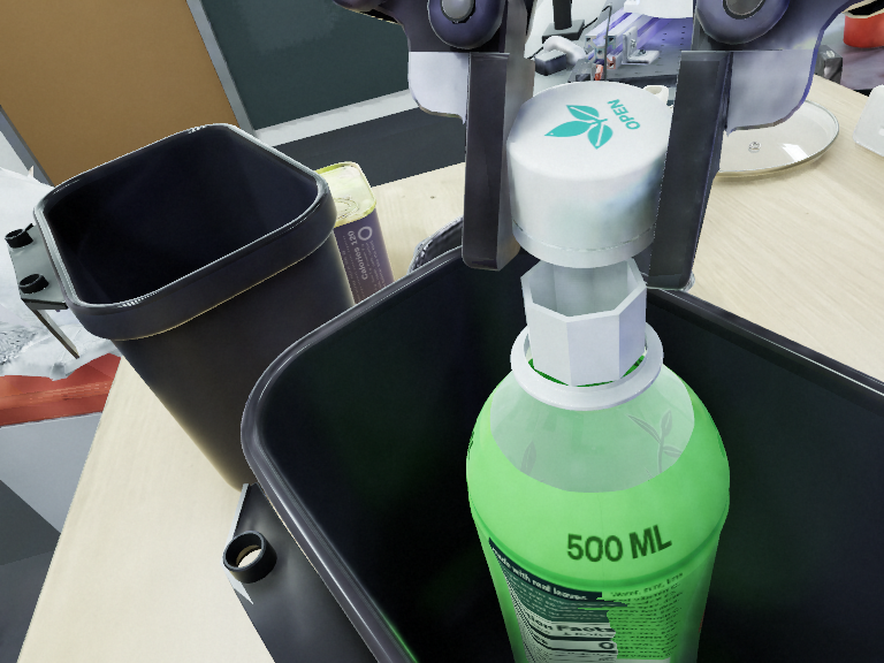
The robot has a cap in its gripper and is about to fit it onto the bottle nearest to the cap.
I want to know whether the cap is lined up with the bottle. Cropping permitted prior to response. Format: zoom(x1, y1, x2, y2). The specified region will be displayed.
zoom(380, 50, 720, 390)
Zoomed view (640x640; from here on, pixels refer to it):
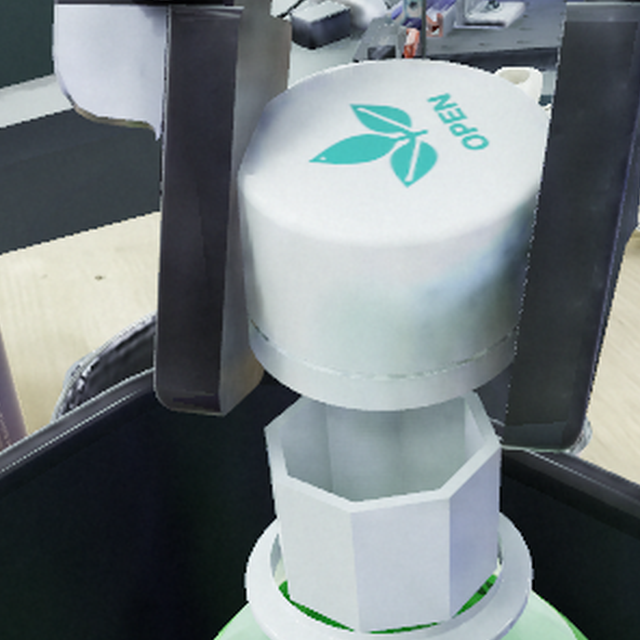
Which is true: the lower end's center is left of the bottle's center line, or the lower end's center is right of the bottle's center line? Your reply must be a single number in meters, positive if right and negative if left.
0.0014
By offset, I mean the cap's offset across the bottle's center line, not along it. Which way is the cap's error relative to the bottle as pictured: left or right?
Right
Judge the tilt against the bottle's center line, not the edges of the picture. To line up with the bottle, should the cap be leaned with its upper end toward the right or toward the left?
Its upper end should be leaned toward the left.
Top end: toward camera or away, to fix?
away
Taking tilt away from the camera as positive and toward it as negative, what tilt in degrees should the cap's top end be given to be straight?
+10°
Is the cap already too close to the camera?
No
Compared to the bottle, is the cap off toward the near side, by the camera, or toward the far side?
Toward the far side, 10.5 mm.
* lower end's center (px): (385, 313)
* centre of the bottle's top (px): (377, 436)
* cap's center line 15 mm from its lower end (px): (388, 193)
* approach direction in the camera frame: [0.19, 0.75, 0.64]
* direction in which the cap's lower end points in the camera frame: [0.16, 0.63, 0.76]
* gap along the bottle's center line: 0.0084 m
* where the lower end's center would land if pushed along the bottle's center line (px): (388, 378)
